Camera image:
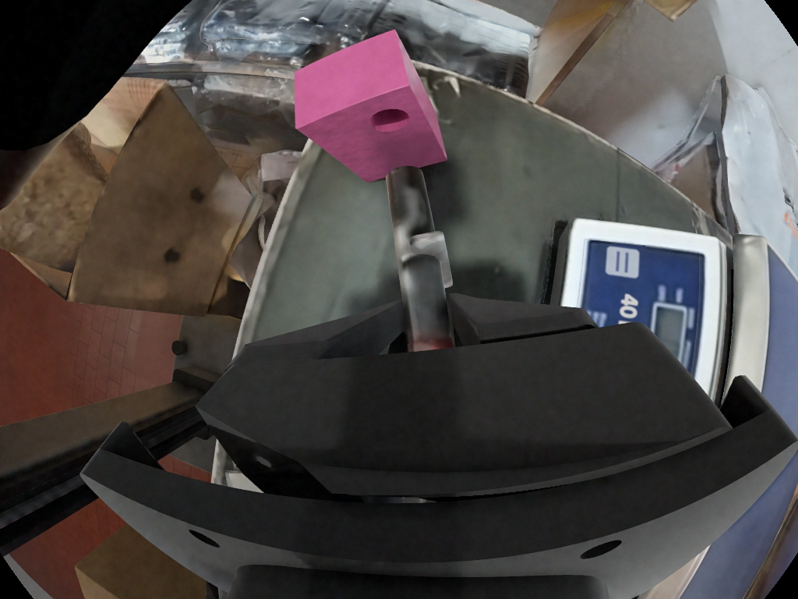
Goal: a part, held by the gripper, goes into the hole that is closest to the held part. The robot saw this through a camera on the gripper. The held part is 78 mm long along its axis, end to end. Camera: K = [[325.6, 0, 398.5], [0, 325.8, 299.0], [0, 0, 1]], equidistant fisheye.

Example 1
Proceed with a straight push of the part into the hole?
Not yet. Swing the part's tail end 10° away from the camera, pivoting on its leading end. Move the part 2.1 mm left. Then push it straight in.
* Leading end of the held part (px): (404, 176)
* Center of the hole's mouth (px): (389, 120)
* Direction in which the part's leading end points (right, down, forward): [-0.13, -0.96, 0.24]
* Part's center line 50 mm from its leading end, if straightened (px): (424, 291)
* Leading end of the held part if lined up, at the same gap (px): (399, 176)
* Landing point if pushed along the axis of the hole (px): (393, 120)
